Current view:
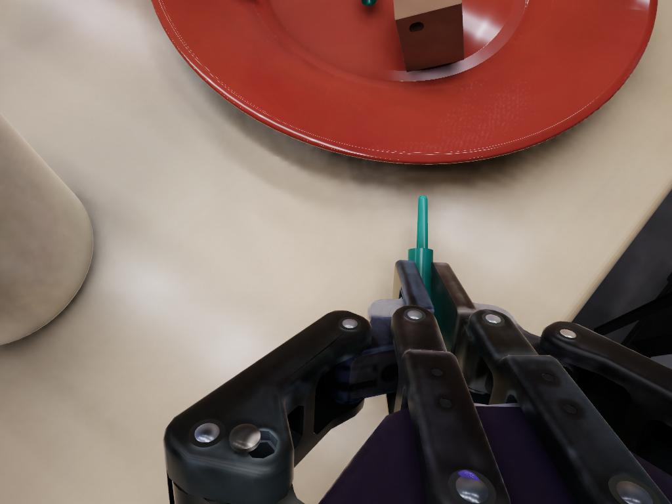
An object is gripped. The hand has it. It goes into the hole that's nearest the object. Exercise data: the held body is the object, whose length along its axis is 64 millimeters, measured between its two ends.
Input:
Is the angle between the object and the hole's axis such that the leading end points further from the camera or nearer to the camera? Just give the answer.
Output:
Nearer
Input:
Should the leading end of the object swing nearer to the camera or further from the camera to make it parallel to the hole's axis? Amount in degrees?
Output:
Further, 7 degrees
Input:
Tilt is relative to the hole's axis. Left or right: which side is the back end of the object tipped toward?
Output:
Left
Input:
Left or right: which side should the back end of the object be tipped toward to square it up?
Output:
Right
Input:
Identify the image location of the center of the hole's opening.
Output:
(416, 26)
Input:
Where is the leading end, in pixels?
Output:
(422, 195)
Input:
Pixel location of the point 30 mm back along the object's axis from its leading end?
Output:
(421, 271)
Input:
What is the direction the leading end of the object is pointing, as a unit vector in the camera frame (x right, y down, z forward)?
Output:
[0.05, -0.98, 0.18]
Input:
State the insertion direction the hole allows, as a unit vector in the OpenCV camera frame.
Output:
[-0.02, -0.95, 0.32]
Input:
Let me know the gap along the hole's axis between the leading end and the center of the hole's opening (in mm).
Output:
83.9 mm
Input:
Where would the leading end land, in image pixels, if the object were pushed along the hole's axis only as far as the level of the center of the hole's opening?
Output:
(408, 28)
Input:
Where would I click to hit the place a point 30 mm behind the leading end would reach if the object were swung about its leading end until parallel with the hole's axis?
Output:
(429, 268)
